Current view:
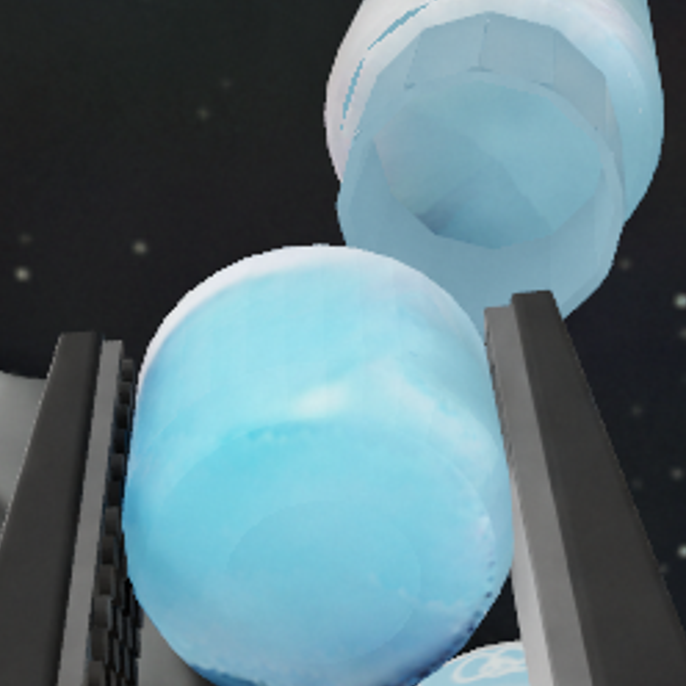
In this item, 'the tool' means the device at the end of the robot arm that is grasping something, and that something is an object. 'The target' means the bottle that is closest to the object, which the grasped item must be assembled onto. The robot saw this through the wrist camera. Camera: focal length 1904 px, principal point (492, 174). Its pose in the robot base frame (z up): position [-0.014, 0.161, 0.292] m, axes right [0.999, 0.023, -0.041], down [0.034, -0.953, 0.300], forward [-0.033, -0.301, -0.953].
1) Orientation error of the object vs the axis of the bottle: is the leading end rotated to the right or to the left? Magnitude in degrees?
left, 9°
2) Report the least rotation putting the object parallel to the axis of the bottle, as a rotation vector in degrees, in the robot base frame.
[-6, -8, 0]
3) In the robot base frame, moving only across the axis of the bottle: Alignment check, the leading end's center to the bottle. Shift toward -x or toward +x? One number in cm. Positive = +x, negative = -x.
1.7
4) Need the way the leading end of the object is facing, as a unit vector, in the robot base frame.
[-0.14, 0.10, -0.98]
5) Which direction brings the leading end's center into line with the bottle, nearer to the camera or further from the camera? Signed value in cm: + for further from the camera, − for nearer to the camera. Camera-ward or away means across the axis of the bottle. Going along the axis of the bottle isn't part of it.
-2.1
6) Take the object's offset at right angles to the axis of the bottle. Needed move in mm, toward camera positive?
21 mm
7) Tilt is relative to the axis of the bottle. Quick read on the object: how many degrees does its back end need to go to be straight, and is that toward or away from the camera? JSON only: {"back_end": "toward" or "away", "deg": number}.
{"back_end": "toward", "deg": 4}
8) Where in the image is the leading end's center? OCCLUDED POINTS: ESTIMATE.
(317, 406)
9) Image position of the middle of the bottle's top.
(480, 209)
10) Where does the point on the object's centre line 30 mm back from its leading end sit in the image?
(322, 568)
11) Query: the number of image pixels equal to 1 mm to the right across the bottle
8.8
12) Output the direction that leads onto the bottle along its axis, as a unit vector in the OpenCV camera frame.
[0.04, -0.30, 0.95]
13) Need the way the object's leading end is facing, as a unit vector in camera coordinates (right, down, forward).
[-0.10, -0.40, 0.91]
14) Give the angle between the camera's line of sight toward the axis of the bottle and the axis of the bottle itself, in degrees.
19°
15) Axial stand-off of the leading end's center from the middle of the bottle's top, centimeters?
1.6 cm
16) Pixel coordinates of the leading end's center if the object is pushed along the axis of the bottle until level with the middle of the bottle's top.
(335, 349)
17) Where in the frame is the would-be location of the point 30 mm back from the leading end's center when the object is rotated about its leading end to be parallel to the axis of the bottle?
(276, 539)
